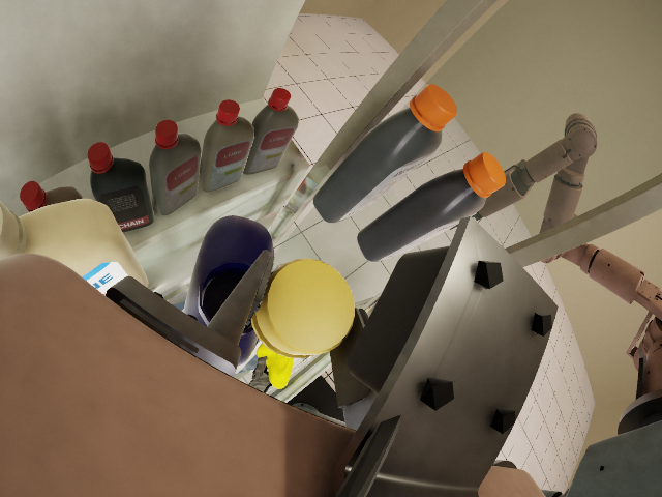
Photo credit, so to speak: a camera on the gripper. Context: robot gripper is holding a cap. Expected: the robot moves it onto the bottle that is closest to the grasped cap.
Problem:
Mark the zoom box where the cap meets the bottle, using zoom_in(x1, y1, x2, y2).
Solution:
zoom_in(200, 220, 440, 460)
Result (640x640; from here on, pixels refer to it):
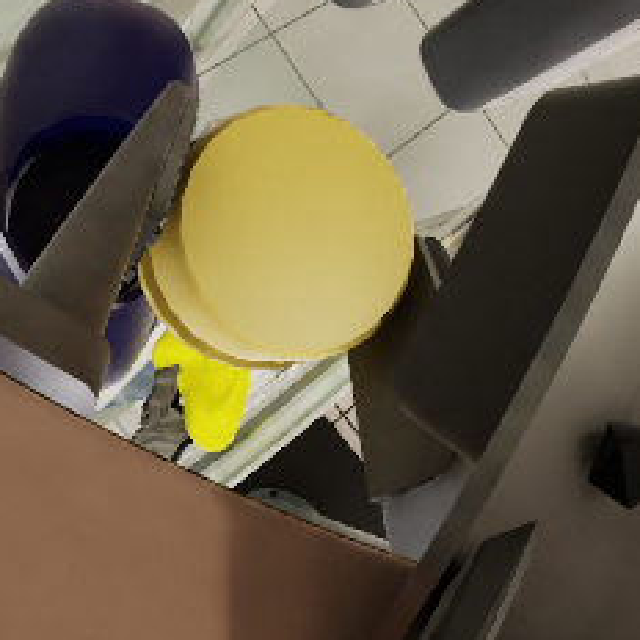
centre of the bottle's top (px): (97, 205)
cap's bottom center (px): (253, 248)
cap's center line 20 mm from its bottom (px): (292, 231)
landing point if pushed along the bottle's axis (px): (235, 255)

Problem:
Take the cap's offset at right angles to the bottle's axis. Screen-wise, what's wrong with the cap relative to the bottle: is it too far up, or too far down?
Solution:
It's too far down on the screen.

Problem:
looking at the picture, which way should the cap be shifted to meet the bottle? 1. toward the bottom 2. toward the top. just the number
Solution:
2

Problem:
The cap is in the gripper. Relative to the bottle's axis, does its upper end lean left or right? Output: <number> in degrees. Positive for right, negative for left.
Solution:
0

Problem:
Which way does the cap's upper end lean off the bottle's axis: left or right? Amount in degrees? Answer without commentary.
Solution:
0°

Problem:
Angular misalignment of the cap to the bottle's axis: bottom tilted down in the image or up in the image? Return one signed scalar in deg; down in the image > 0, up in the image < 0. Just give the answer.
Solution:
0
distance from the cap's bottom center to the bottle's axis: 30 mm
